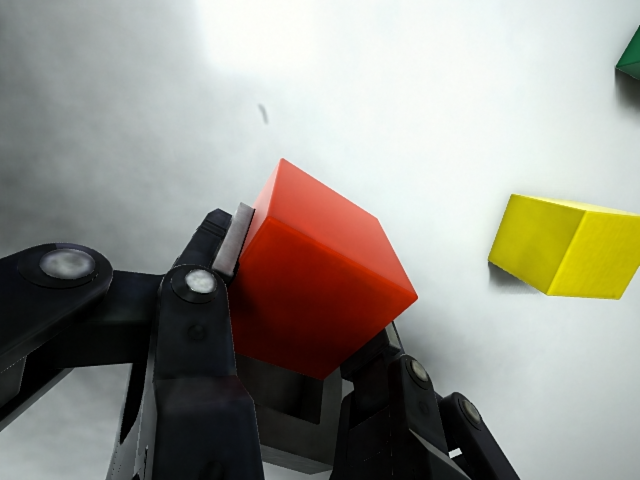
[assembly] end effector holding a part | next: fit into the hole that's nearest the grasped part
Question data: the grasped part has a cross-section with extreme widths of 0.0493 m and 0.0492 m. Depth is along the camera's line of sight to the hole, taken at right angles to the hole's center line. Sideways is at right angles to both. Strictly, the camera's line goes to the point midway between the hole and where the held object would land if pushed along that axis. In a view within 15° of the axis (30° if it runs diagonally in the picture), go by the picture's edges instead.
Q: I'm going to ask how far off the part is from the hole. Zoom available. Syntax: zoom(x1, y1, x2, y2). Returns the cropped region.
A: zoom(60, 130, 410, 480)
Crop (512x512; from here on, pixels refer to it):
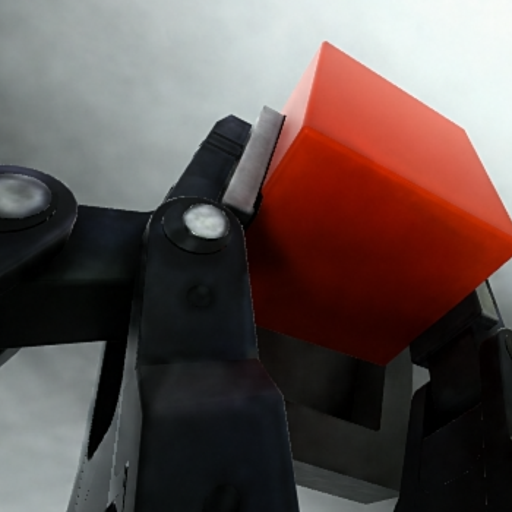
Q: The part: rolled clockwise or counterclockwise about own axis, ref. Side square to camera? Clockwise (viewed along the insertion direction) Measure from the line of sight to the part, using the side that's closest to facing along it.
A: Counterclockwise
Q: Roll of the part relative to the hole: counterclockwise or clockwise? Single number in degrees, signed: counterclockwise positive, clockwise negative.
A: 5
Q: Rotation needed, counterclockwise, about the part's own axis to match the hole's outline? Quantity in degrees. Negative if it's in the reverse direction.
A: -5
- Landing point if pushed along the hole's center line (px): (296, 271)
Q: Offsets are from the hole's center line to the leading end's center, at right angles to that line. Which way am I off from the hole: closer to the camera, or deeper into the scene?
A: Deeper into the scene.
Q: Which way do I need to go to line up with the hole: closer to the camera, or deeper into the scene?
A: Closer to the camera.
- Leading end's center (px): (307, 259)
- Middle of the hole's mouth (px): (314, 303)
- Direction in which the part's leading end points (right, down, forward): [-0.56, 0.71, 0.42]
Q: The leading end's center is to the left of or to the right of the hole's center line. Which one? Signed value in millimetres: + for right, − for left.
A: -10.2
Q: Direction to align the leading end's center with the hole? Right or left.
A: Right
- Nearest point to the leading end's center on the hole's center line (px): (326, 292)
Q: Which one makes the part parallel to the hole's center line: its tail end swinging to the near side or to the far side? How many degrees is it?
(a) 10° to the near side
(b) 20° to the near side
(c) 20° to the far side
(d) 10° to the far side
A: a
